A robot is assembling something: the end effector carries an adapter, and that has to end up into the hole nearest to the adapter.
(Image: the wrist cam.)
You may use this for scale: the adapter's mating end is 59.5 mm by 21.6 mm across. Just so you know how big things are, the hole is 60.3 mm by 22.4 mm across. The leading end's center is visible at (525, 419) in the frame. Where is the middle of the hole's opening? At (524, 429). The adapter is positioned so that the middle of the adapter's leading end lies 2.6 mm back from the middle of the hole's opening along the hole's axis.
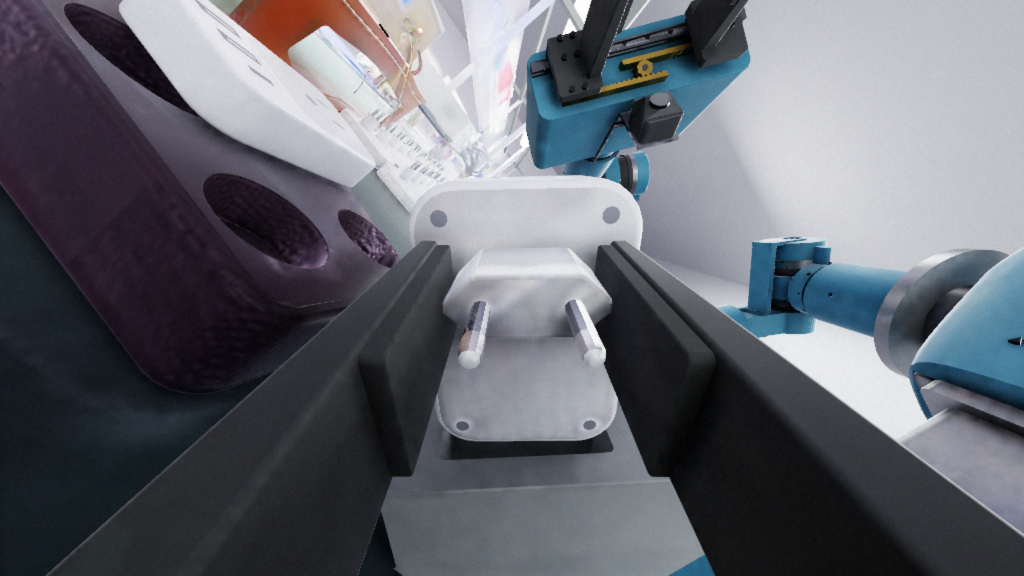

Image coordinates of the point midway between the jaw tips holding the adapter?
(523, 286)

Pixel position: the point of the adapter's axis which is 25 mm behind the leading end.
(524, 364)

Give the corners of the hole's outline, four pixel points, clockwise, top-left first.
(447, 409), (595, 403), (615, 452), (437, 460)

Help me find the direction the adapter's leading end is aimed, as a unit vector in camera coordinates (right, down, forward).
[0.02, 0.92, 0.38]

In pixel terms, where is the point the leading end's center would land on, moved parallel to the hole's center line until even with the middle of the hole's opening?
(524, 424)

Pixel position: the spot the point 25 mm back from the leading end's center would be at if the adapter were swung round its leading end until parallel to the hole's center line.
(526, 364)

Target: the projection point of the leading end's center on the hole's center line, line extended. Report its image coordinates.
(525, 423)

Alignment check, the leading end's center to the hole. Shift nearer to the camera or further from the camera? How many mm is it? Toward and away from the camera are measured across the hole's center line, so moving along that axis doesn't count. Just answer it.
1.9 mm nearer

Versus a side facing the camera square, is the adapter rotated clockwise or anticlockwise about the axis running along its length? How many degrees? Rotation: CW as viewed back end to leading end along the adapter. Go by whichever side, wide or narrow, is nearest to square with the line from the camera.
1° anticlockwise

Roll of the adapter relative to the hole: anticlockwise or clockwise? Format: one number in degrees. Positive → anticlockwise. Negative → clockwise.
-4

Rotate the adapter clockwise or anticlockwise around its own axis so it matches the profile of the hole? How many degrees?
4° anticlockwise

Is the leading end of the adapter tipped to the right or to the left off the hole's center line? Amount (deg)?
1° right

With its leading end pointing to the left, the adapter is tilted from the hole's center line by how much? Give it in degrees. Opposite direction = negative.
-1
